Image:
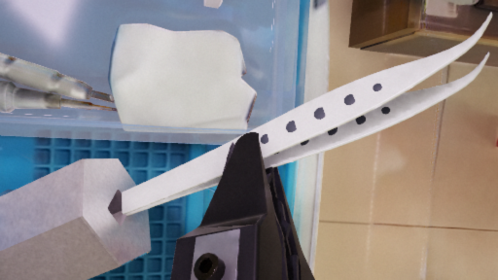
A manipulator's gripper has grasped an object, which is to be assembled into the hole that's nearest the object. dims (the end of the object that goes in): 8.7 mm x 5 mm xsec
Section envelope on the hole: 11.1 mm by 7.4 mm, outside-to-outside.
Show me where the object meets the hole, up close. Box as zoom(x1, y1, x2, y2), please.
zoom(70, 120, 220, 270)
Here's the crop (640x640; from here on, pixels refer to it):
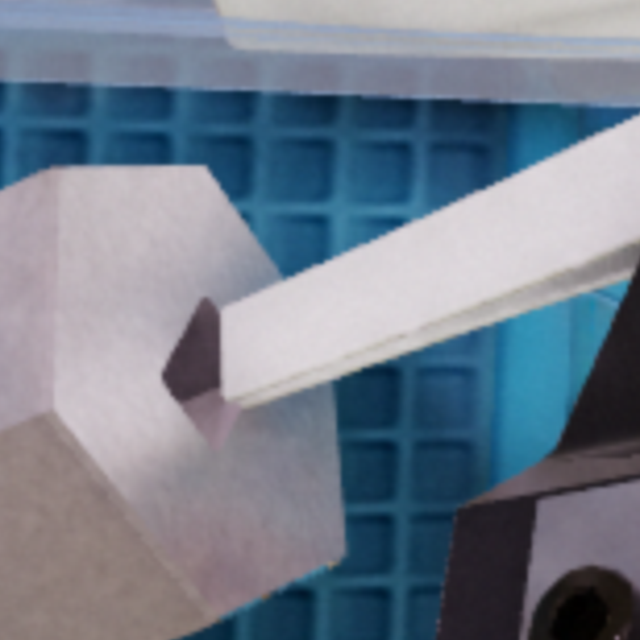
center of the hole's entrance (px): (211, 372)
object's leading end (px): (235, 357)
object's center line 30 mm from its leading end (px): (595, 214)
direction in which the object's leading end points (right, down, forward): [-0.89, 0.37, 0.27]
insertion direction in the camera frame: [-0.90, 0.39, 0.19]
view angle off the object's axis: 56°
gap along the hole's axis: 2.2 mm
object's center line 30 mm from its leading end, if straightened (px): (603, 202)
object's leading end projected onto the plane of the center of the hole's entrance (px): (209, 368)
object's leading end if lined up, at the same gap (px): (236, 361)
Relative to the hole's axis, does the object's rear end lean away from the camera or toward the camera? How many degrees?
toward, 4°
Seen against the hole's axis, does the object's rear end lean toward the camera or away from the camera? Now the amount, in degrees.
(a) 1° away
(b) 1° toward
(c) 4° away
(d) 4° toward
d
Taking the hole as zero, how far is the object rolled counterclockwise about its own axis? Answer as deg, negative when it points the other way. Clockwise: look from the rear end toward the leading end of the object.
33
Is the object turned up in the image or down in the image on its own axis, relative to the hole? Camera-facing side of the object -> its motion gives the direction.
down
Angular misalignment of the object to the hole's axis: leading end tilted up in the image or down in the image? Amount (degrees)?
up, 1°
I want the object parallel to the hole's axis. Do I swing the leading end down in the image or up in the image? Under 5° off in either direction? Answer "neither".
neither
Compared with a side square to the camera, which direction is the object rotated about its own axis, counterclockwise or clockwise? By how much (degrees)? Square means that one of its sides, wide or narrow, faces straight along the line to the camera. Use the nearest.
clockwise, 32°
